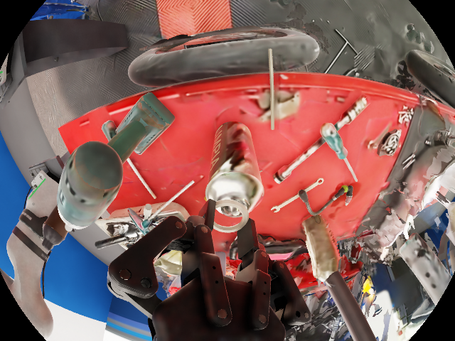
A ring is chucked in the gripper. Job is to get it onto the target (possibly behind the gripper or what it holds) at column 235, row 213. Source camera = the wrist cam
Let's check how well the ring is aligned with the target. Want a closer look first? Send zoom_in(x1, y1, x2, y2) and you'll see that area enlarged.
zoom_in(170, 170, 270, 270)
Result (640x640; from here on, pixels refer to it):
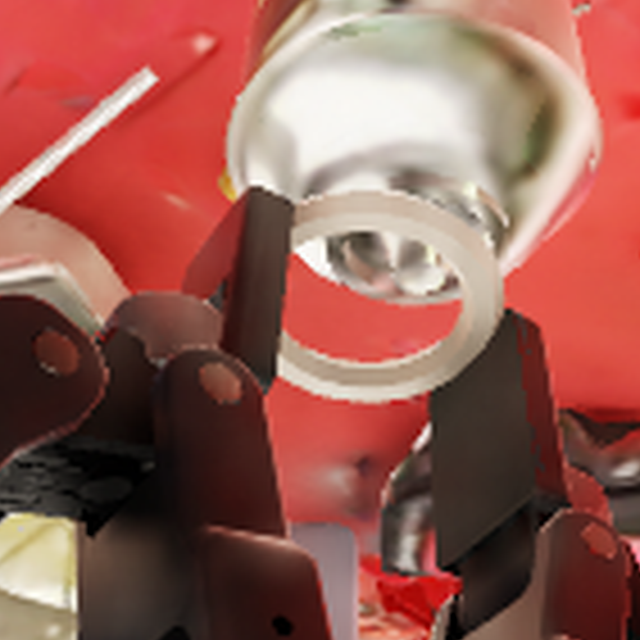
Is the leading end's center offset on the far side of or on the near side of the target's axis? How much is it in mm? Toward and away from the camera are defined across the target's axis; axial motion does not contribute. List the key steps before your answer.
Leading end at (366, 289), target at (418, 277)
Gap along the axis ≈ 5.8 mm
Pushed straight on, it lands at (367, 260)
Its miss has a component of 17.6 px to the near side
Scale that way ≈ 3.98 px/mm
Offset = 17.6 / 3.98 = 4.4 mm
So: Near side, 4.4 mm
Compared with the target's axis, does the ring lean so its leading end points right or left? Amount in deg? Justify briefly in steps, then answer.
Leading end at (366, 289)
10 mm back along its center line: (365, 335)
If it were straight, that would be at (366, 343)
The difference has a component of 0.4 px left
At about 6.93 px/mm, that's 0.4 / 6.93 = 0.1 mm
Its tail end leans asin(0.1 / 10) = 1° that way, so its leading end points right
So: Right, 1°
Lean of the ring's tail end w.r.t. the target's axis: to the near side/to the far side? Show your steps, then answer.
Leading end at (366, 289)
10 mm back along its center line: (365, 335)
If it were straight, that would be at (366, 343)
The difference has a component of 7.3 px to the near side
At about 3.92 px/mm, that's 7.3 / 3.92 = 1.9 mm
Its tail end leans asin(1.9 / 10) = 11° that way, so its leading end points to the far side
So: Near side
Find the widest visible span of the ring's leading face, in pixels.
263 px
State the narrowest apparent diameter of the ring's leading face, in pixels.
195 px
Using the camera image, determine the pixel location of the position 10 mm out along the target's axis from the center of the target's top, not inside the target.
(419, 328)
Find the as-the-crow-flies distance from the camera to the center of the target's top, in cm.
17.4 cm
